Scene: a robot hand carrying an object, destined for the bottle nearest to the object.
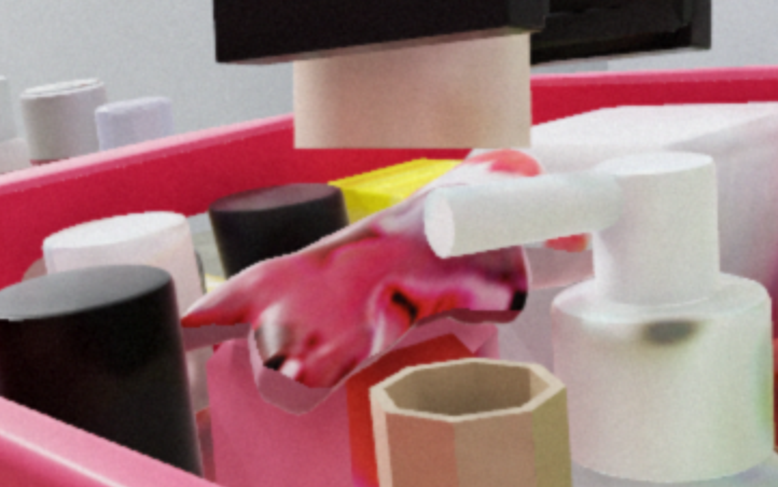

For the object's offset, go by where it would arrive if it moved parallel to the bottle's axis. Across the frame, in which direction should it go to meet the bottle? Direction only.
right

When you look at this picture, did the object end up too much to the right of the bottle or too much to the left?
left

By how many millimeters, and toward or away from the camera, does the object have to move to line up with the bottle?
2.0 mm toward the camera.

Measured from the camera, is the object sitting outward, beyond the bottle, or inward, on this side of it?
Outward

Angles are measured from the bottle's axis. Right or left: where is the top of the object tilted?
right

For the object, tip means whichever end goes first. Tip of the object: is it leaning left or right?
Left.

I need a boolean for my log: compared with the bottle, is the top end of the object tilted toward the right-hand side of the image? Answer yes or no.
yes

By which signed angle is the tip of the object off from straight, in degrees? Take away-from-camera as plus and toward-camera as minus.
-9°

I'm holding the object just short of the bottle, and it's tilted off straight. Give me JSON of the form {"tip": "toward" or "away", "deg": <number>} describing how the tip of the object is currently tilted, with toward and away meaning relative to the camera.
{"tip": "toward", "deg": 9}

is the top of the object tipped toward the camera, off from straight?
no
